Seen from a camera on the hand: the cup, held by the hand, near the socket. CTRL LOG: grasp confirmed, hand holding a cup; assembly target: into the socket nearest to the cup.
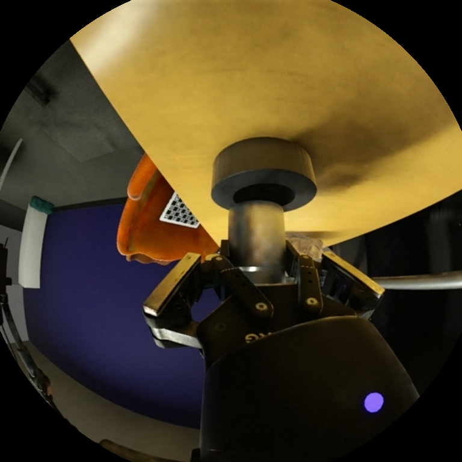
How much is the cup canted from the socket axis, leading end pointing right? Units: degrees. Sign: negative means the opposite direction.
0.1
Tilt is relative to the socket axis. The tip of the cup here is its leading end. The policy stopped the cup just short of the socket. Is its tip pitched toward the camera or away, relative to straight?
Its tip is pitched toward the camera.
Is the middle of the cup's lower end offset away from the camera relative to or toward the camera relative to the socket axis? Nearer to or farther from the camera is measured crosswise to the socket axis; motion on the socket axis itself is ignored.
Away
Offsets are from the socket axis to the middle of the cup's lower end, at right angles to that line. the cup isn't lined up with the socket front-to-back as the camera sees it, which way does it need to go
forward, toward the camera
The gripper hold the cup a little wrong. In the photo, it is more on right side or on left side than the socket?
Left side
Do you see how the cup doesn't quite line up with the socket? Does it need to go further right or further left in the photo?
It needs to go further right.
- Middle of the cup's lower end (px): x=255, y=207
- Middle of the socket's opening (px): x=264, y=198
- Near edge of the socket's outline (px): x=264, y=183
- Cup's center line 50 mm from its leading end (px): x=256, y=259
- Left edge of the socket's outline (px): x=233, y=199
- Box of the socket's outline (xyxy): [232, 183, 295, 209]
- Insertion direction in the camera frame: [0.01, -0.97, 0.23]
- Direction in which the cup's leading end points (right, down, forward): [0.00, -0.99, 0.14]
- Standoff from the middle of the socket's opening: 0.25 cm
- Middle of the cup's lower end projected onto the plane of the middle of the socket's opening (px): x=255, y=205
